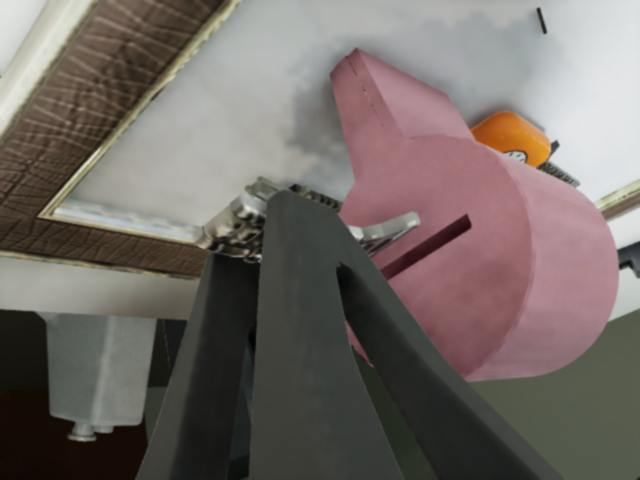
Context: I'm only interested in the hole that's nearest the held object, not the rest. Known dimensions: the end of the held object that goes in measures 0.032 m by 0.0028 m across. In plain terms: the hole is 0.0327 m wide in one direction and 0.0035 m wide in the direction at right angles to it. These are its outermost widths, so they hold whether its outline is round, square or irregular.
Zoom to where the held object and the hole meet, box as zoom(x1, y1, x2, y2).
zoom(150, 30, 530, 410)
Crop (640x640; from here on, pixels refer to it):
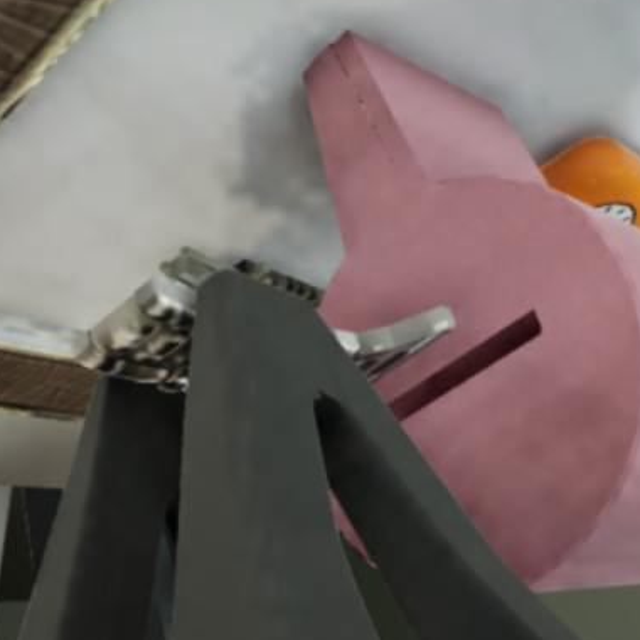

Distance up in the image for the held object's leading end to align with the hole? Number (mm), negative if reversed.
2.0

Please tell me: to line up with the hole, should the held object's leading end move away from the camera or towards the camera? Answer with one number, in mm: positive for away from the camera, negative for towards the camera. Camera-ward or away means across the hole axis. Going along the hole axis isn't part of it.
-0.1

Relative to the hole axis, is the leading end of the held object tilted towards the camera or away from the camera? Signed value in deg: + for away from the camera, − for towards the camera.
-1.2

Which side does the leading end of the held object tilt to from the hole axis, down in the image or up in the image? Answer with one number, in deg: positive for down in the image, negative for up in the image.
0.4
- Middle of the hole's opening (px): [444, 380]
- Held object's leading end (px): [360, 381]
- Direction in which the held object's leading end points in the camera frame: [0.74, 0.14, 0.65]
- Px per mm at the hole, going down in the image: 7.2
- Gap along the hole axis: 16.7 mm
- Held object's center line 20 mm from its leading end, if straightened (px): [238, 362]
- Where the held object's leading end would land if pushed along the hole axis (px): [441, 394]
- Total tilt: 1.3 degrees
